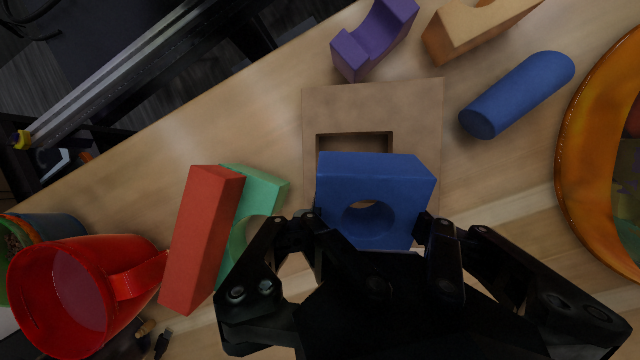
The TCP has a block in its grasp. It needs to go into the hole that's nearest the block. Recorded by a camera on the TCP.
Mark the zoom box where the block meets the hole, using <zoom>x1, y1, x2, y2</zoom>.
<zoom>240, 70, 420, 250</zoom>
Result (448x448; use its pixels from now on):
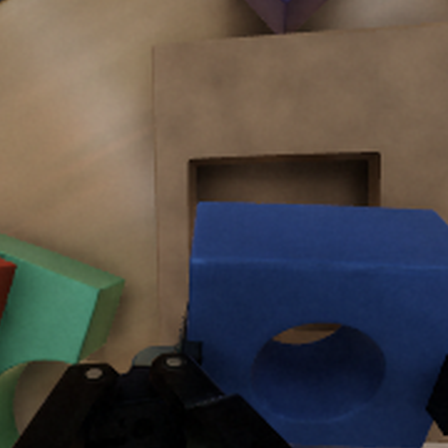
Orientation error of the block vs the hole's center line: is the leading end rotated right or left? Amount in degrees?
5 degrees left
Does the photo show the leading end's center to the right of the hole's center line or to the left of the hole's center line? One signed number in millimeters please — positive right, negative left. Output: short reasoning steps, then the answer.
Leading end at (300, 302), hole at (281, 250)
Gap along the axis ≈ 25.8 mm
Pushed straight in, it lands at (296, 292)
Its miss has a component of 15.8 px right
Scale that way ≈ 2.48 px/mm
Offset = 15.8 / 2.48 = 6.4 mm
So: +6.4
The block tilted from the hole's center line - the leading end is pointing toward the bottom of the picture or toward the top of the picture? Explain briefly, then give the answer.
Leading end at (300, 302)
30 mm back along its center line: (313, 358)
If it were straight, that would be at (306, 318)
The difference has a component of 42.8 px toward the bottom of the picture
At about 3.28 px/mm, that's 42.8 / 3.28 = 13.0 mm
Its rear end leans asin(13.0 / 30) = 26° that way, so its leading end points toward the top of the picture
So: up
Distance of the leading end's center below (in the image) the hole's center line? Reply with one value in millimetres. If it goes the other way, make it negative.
+17.1
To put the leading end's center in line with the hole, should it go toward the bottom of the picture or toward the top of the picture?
up
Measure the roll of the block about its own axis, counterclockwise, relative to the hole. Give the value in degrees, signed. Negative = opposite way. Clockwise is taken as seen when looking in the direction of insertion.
-5
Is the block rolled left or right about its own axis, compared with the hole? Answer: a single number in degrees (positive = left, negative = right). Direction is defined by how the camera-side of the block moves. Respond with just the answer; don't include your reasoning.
-5
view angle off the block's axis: 36 degrees
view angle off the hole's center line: 3 degrees
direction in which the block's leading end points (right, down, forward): [0.04, -0.52, 0.85]
